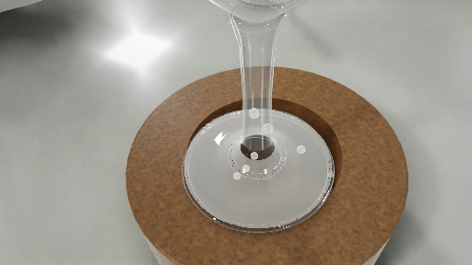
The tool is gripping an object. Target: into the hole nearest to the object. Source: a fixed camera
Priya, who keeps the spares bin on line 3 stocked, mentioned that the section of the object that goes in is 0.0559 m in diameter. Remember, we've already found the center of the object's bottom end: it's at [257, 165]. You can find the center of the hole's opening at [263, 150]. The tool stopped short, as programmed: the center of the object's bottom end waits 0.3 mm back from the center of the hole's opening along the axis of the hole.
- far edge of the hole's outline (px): [262, 97]
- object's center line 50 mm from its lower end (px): [257, 55]
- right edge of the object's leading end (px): [333, 165]
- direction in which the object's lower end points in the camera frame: [0.04, 0.67, 0.74]
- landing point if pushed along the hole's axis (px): [257, 165]
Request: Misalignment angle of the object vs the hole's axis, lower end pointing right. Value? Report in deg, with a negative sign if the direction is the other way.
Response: 0
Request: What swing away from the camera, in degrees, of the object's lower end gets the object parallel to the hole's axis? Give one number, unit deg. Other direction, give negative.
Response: 0
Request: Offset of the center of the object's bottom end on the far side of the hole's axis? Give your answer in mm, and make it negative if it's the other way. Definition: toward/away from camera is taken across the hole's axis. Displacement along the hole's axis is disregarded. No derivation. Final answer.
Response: -7.5
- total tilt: 0°
